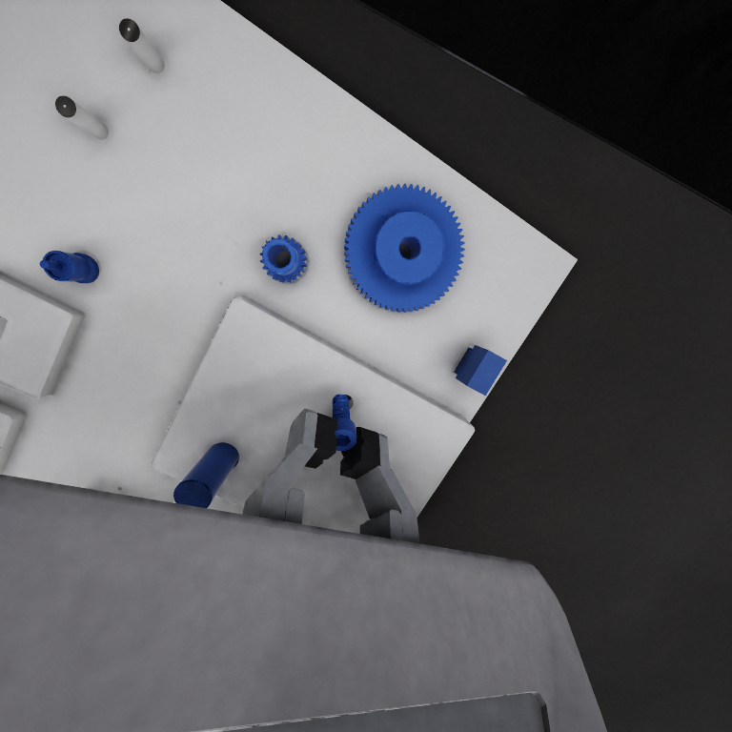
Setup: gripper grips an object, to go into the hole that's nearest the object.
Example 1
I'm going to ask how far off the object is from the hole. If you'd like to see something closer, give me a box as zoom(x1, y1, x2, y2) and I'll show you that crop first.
zoom(300, 350, 400, 450)
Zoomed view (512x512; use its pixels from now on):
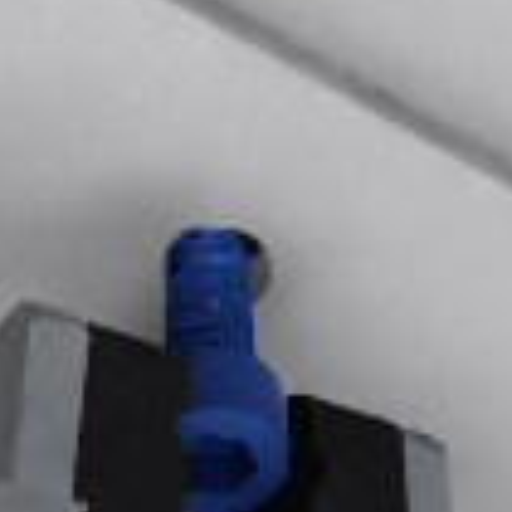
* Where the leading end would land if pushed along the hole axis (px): [204, 224]
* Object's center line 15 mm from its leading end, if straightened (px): [206, 309]
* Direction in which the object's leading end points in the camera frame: [-0.09, -0.53, 0.84]
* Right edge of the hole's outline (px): [271, 268]
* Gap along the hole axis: 11 mm
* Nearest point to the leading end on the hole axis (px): [231, 305]
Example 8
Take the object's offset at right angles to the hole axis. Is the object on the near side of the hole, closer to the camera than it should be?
Yes
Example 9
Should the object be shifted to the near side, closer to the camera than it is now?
No
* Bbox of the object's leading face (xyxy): [163, 223, 247, 288]
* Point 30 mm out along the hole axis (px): [236, 381]
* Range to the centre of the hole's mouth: 17.2 cm
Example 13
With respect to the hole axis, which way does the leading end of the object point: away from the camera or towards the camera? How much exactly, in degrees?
20 degrees towards
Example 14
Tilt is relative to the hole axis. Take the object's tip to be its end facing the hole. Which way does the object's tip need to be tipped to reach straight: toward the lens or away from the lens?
Away from the lens, by 20°.
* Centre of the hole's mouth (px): [229, 270]
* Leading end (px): [205, 256]
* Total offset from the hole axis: 6 mm
